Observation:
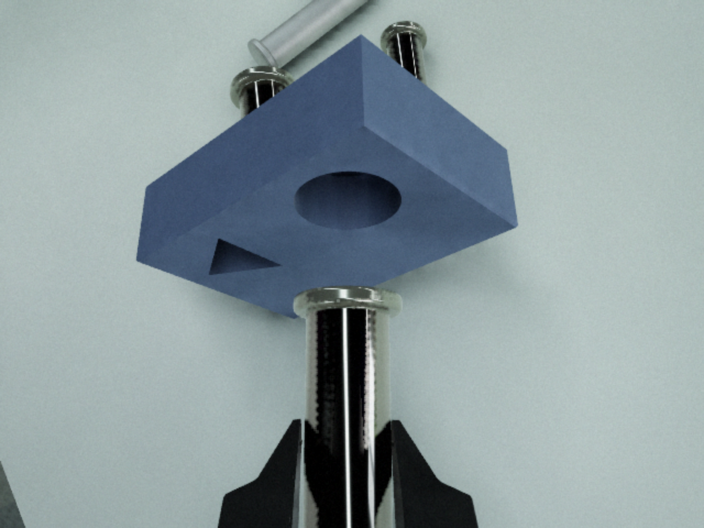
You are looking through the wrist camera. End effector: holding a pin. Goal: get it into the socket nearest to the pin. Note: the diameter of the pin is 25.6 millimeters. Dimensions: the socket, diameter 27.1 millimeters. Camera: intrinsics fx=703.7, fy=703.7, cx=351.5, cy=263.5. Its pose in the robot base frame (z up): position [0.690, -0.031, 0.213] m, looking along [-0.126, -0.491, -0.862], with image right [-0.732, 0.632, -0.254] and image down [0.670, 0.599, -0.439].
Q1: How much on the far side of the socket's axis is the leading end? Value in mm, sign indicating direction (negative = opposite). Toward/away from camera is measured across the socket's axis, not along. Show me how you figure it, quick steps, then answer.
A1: Leading end at [347, 296], socket at [347, 202]
Gap along the axis ≈ 25.1 mm
Pushed straight in, it lands at [346, 206]
Its miss has a component of 3.9 px to the far side
Scale that way ≈ 2.12 px/mm
Offset = 3.9 / 2.12 = 1.8 mm
Answer: 1.8
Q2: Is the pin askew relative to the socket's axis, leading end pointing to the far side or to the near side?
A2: near side
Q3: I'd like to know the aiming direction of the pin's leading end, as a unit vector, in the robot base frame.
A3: [-0.68, -0.71, 0.20]
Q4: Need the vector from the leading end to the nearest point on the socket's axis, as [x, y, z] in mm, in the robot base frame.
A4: [-0.6, 0.5, 1.7]
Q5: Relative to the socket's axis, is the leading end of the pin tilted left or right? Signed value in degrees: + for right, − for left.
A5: 1
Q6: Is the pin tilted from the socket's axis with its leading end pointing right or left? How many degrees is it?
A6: 1° right
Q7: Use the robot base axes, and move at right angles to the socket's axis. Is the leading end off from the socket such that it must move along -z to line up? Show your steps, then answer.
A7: Move right ≈ 0.4 mm, along [-0.75, 0.62, -0.25]
Move to the far side ≈ -1.8 mm, along [0.19, -0.16, -0.97]
z: 0.4 × -0.25 + -1.8 × -0.97 = 1.6 mm
Answer: no
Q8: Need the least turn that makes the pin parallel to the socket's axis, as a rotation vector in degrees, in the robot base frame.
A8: [9, -7, 4]
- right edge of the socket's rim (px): [401, 201]
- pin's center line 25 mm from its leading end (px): [347, 404]
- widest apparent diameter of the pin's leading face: 108 px
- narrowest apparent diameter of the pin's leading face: 23 px
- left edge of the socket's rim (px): [293, 203]
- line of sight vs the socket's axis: 58°
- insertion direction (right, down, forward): [-0.02, -0.89, 0.46]
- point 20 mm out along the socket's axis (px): [348, 273]
